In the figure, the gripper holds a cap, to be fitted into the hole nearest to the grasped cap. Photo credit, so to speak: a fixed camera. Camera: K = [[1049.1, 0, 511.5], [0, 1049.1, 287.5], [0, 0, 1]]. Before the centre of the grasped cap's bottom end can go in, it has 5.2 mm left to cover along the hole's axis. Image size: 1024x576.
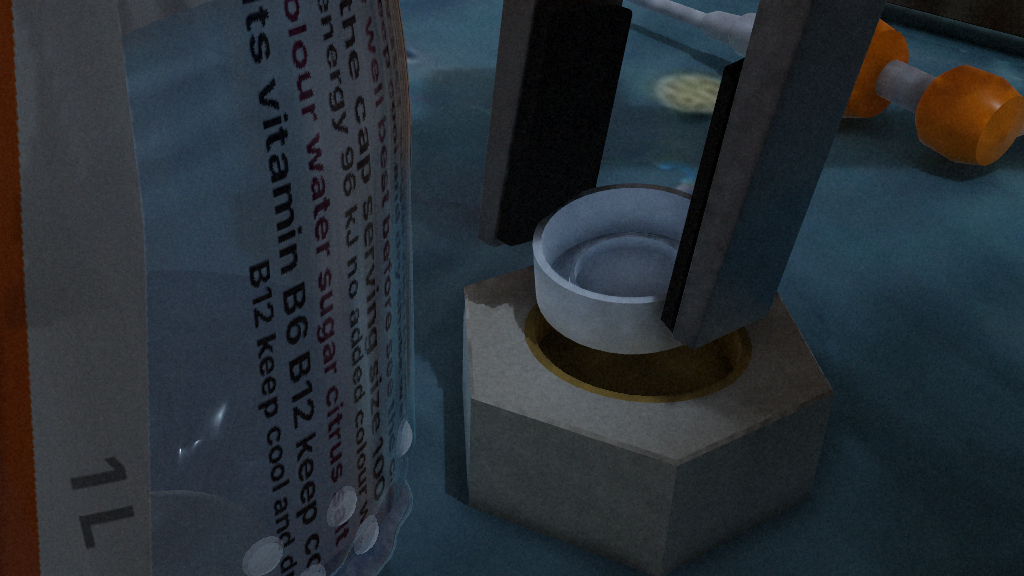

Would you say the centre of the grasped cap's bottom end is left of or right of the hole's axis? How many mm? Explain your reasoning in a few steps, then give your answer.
Leading end at (631, 292), hole at (637, 334)
Gap along the axis ≈ 5.2 mm
Pushed straight in, it lands at (628, 317)
Its miss has a component of 10.6 px left
Scale that way ≈ 5.6 px/mm
Offset = 10.6 / 5.6 = 1.9 mm
Final answer: Left, 1.9 mm
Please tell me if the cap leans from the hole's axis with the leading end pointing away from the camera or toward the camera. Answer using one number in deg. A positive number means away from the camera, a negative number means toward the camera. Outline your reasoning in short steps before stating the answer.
If it were straight, the cap would be seen about 59° from end-on
It's seen about 50° from end-on
Its top leans 59 - 50 = 9° toward the camera, so its leading end points away from the camera
Final answer: 9
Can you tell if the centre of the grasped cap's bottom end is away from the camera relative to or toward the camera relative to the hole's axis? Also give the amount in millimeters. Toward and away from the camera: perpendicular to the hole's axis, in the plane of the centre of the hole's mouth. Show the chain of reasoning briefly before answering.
Leading end at (631, 292), hole at (637, 334)
Gap along the axis ≈ 5.2 mm
Pushed straight in, it lands at (628, 317)
Its miss has a component of 15.4 px away from the camera
Scale that way ≈ 2.98 px/mm
Offset = 15.4 / 2.98 = 5.2 mm
Final answer: Away, 5.2 mm
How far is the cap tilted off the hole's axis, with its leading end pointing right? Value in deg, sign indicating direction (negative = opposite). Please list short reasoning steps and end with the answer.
Leading end at (631, 292)
10 mm back along its center line: (631, 248)
If it were straight, that would be at (636, 243)
The difference has a component of 4.6 px left
At about 5.79 px/mm, that's 4.6 / 5.79 = 0.8 mm
Its top leans asin(0.8 / 10) = 5° that way, so its leading end points right
Final answer: 5
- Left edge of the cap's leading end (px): (537, 287)
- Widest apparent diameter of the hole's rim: 208 px
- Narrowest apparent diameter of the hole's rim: 112 px
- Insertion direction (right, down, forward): [-0.04, 0.86, 0.51]
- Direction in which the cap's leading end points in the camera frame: [0.07, 0.77, 0.63]
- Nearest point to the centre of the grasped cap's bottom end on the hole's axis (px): (640, 308)
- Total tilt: 11 degrees
